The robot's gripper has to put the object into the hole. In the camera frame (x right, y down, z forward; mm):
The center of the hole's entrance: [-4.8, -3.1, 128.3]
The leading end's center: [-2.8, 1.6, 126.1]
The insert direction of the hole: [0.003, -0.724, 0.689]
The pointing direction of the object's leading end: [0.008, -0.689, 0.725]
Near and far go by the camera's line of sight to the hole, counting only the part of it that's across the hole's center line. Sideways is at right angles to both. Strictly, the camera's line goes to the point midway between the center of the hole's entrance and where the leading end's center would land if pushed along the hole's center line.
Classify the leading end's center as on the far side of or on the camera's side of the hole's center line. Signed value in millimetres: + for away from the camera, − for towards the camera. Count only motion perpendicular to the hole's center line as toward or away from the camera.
2

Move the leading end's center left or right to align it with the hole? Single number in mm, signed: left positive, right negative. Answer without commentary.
2

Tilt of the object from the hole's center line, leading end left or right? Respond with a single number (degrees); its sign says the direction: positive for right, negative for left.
0

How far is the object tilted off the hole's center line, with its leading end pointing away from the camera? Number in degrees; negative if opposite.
3
